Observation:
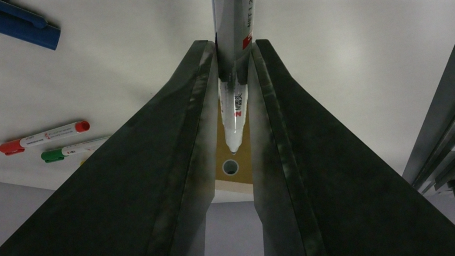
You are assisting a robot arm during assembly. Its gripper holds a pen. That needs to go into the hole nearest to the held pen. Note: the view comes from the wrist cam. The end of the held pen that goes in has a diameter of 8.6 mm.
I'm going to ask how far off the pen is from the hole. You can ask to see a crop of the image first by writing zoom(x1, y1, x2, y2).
zoom(200, 110, 300, 210)
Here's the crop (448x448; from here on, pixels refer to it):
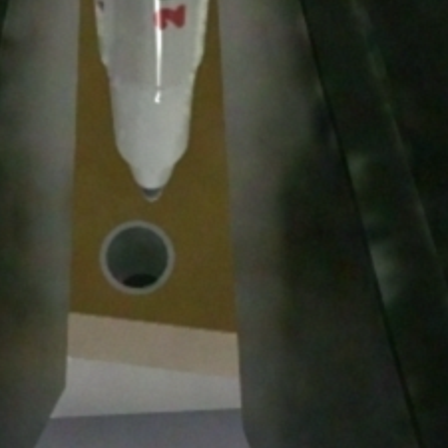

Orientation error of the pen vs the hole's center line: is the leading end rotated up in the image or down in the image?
down

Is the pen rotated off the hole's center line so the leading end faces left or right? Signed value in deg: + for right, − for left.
-1

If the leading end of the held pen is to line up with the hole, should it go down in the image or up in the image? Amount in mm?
0.0 mm

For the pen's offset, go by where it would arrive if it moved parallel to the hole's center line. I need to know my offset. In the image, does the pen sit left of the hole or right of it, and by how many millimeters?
Right of it, 2.7 mm

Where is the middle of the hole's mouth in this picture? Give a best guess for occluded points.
(137, 257)

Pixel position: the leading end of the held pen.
(151, 195)

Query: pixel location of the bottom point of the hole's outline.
(137, 288)

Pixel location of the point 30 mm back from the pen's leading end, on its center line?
(151, 76)

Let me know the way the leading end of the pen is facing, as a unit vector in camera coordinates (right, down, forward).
[0.02, 0.48, 0.87]

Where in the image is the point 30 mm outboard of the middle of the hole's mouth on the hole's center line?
(130, 198)

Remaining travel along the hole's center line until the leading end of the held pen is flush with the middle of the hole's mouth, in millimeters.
Unclear when looking along the axis: probably 16 to 34 mm. A side view would help.

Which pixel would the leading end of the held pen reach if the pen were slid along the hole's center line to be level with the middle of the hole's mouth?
(155, 256)

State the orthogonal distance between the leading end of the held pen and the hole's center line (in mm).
2.7 mm
